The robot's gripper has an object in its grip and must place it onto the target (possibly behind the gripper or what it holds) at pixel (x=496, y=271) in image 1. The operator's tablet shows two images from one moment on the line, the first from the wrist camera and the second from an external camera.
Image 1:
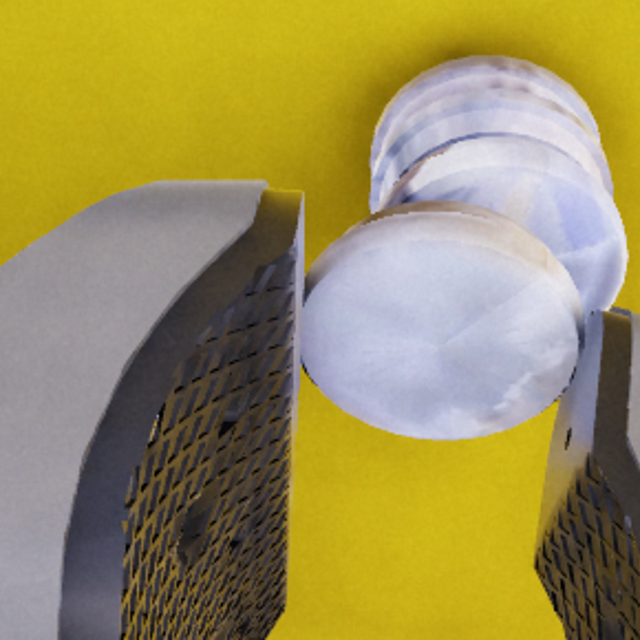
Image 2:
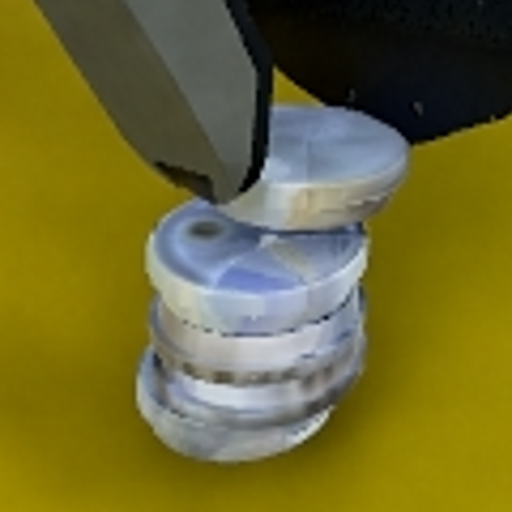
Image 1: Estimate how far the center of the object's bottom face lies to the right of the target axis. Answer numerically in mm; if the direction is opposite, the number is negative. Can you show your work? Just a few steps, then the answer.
Leading end at [442, 298], target at [496, 271]
Gap along the axis ≈ 4.9 mm
Pushed straight on, it lands at [442, 265]
Its miss has a component of 53.6 px left
Scale that way ≈ 10.22 px/mm
Offset = 53.6 / 10.22 = 5.2 mm
Final answer: -5.2

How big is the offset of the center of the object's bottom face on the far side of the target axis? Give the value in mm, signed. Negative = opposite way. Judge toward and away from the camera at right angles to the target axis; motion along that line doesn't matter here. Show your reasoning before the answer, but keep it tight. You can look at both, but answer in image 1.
Image 1: leading end at [442, 298], target at [496, 271]
Image 2: leading end at [301, 187], target at [263, 233]
Let g be the gap along the axis, d the offset away from image 1's camera, and s the offset to the right in image 1
s ≈ -5.2 mm
In image 1 it looks 2.2 mm out along the axis: 0.63 g + 0.78 d + 0.03 s = 2.2
In image 2 it looks 4.3 mm across the axis (right is positive): -0.73 d - 0.68 s = 4.3
Solving: g = 5.0 mm, d = -1.0 mm
Final answer: -1.0

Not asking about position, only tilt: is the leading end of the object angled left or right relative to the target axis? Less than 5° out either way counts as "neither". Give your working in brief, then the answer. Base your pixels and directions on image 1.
Leading end at [442, 298]
10 mm back along its center line: [435, 377]
If it were straight, that would be at [440, 374]
The difference has a component of 5.3 px left
At about 11.72 px/mm, that's 5.3 / 11.72 = 0.5 mm
Its back end leans asin(0.5 / 10) = 3° that way, so its leading end points right
Final answer: neither

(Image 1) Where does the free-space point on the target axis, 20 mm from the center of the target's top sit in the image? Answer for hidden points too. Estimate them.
[504, 425]

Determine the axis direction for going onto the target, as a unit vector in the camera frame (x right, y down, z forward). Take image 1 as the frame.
[-0.02, -0.57, 0.82]

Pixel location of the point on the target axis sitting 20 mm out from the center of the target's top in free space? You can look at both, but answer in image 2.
[273, 90]

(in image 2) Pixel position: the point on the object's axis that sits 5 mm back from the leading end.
[304, 151]

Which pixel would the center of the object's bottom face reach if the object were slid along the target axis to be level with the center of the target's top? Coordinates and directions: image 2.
[299, 220]

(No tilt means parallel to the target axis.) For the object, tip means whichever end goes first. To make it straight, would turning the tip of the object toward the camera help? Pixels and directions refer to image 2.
No

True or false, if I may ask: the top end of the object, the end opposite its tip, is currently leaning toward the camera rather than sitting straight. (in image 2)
False
